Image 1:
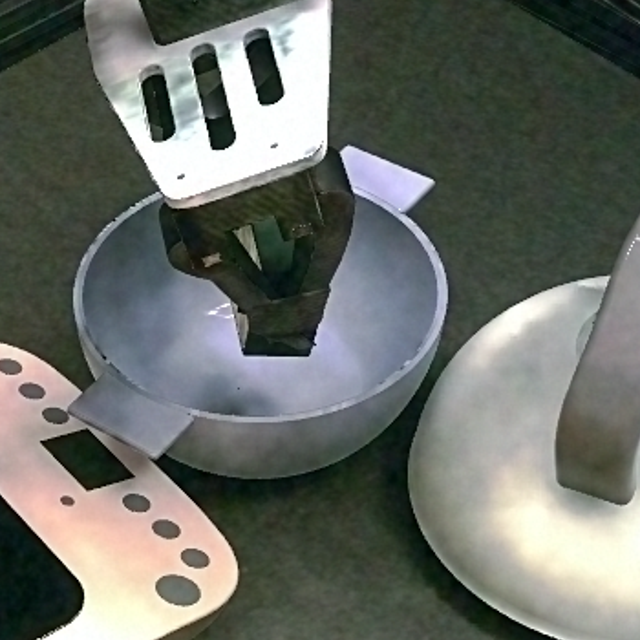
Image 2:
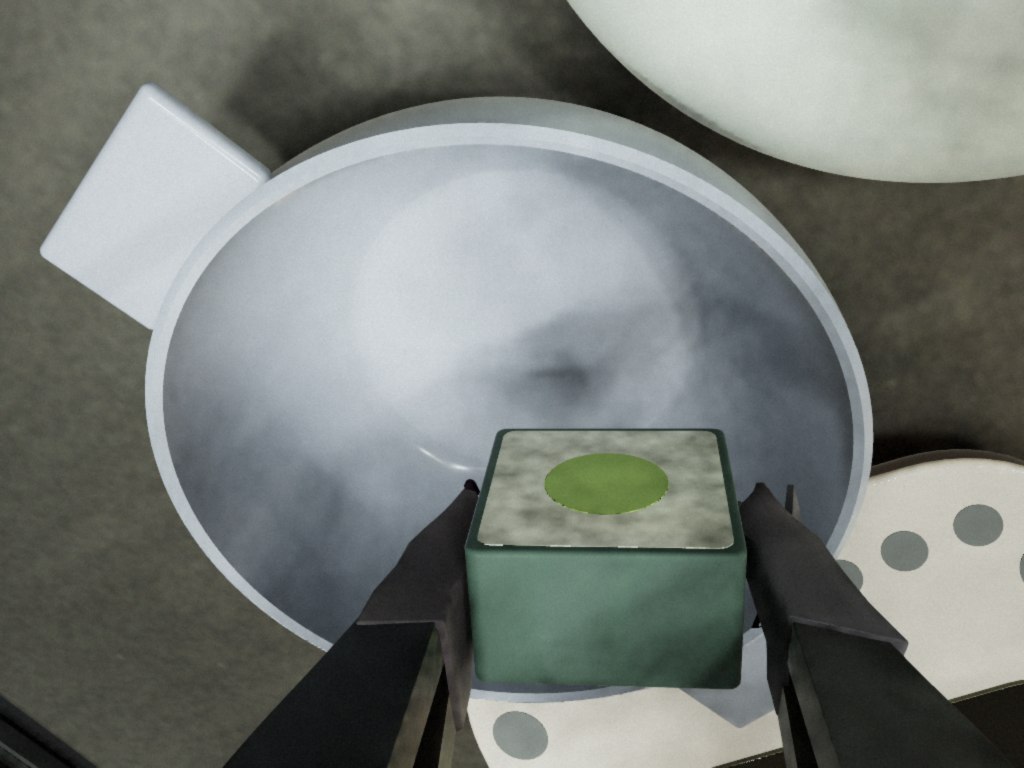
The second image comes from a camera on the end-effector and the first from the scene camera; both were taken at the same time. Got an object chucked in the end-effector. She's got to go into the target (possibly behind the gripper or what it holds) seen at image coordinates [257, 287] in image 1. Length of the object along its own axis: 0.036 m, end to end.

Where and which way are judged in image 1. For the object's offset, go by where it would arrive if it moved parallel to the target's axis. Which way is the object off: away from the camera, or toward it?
toward
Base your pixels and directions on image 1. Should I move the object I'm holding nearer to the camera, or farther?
I should move it farther.
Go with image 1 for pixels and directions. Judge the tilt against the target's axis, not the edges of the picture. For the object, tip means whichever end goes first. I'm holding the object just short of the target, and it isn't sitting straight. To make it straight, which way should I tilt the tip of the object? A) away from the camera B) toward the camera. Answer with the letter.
A
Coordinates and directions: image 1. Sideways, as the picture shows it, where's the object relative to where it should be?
Too far right
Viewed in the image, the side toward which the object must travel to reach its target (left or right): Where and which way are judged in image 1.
Left
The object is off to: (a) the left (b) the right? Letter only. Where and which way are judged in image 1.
b
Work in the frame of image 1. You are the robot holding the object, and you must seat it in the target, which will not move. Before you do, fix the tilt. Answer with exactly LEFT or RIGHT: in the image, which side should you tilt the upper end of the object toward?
LEFT
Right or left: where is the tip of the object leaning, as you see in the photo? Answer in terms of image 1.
left
